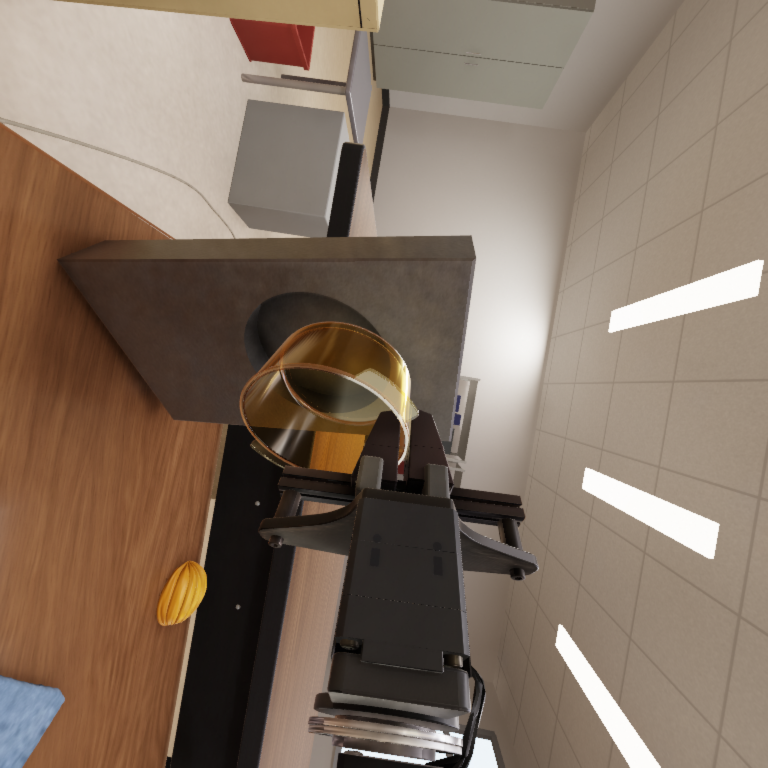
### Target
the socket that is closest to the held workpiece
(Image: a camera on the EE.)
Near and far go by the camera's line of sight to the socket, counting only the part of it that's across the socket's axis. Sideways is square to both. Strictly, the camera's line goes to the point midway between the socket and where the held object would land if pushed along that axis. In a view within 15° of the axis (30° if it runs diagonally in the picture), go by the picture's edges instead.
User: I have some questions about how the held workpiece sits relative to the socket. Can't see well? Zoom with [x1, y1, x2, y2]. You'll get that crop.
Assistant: [180, 220, 490, 530]
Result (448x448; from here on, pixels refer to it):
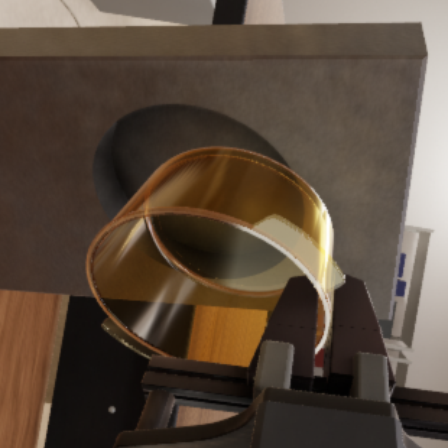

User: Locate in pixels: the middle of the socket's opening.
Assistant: [198, 205]

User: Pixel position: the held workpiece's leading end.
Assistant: [238, 229]

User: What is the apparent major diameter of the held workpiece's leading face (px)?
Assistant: 195

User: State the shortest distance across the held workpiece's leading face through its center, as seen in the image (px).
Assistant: 139

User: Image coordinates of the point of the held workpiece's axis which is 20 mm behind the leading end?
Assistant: [224, 264]

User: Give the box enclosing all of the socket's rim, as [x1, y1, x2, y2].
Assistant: [93, 104, 304, 279]

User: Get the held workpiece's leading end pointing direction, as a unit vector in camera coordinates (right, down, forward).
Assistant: [0.17, -0.66, 0.73]

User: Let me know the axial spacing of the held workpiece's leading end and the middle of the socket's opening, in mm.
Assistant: 4.0

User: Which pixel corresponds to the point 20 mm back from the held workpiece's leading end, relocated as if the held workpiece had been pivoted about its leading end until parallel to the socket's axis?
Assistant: [225, 264]

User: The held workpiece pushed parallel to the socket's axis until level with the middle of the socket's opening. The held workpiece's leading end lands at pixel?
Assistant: [240, 223]

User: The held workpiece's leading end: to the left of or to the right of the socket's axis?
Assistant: Right

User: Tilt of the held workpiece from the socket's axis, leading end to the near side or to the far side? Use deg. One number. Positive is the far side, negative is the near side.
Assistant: -1

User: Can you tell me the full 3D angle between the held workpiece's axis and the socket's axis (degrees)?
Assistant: 2
